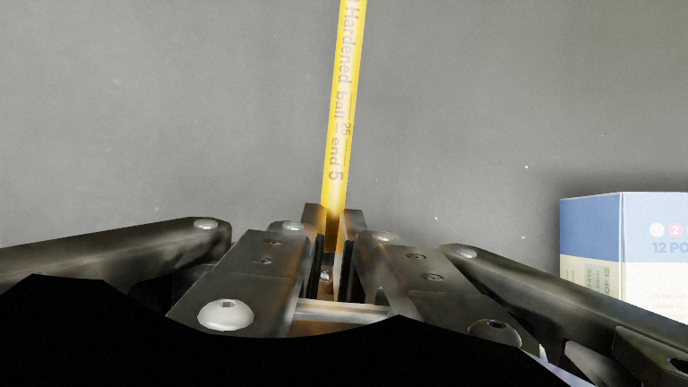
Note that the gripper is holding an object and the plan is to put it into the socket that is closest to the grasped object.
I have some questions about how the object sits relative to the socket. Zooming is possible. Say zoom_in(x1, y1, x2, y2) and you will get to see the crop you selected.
zoom_in(280, 200, 400, 320)
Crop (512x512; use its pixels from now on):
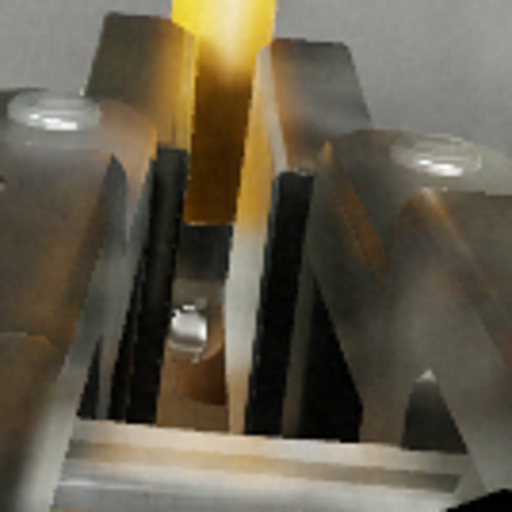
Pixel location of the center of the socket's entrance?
(233, 369)
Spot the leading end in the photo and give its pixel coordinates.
(187, 352)
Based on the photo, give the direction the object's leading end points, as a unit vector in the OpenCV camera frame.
[-0.10, 0.98, 0.16]
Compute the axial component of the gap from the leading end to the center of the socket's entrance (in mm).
1.5 mm
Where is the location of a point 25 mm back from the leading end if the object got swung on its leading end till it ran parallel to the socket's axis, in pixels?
(160, 54)
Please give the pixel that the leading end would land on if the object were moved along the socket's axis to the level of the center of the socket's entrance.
(189, 369)
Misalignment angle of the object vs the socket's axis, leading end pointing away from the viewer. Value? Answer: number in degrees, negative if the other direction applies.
-12
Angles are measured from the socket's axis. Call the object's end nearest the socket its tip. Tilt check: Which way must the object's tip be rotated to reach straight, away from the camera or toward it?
The tip must be rotated 12° away from the camera.
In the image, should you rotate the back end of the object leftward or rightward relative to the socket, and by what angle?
Leftward, 10°
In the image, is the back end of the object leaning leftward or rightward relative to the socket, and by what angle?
Rightward, 10°
